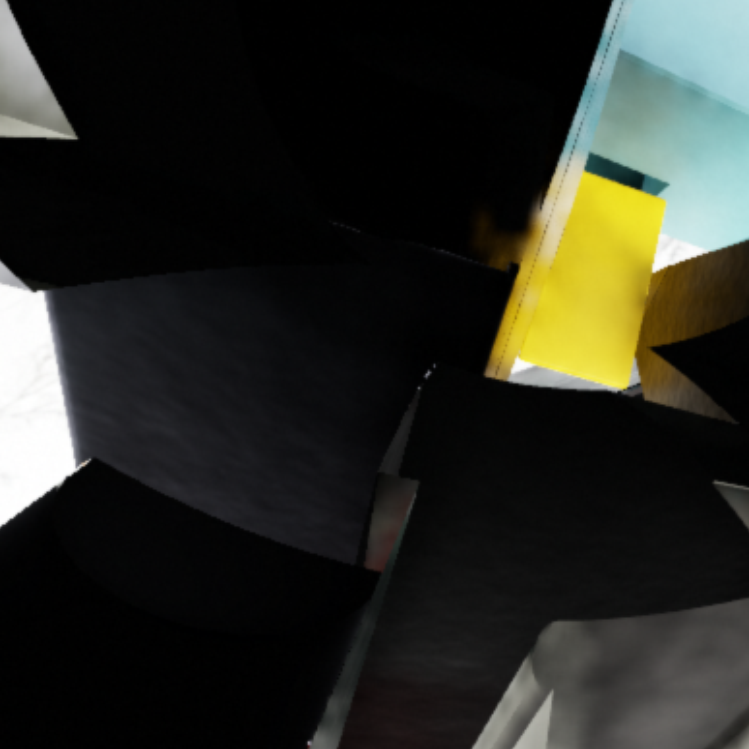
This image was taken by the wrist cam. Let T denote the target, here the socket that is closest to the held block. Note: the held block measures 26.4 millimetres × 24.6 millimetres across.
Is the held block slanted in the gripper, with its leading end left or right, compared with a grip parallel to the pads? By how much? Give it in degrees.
0°
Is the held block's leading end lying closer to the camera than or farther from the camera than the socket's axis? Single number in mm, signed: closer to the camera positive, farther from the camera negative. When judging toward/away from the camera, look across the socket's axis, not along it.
-4.1
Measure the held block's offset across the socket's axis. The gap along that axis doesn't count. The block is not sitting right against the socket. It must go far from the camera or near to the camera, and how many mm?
Near to the camera, by 4.1 mm.
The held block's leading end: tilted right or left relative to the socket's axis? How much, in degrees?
Right, 1°
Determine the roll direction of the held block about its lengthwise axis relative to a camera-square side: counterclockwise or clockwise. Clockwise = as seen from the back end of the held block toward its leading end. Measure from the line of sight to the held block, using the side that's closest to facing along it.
Clockwise
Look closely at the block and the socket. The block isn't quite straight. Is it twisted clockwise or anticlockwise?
anticlockwise
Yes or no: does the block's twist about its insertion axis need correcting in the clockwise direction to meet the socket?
Yes
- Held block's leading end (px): (614, 199)
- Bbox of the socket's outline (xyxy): [560, 147, 670, 213]
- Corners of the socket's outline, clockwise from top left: (579, 147), (670, 184), (636, 213), (560, 184)
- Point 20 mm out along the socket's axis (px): (594, 244)
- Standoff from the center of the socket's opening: 2.6 mm
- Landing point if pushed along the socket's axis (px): (616, 192)
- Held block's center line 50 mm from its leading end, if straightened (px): (569, 371)
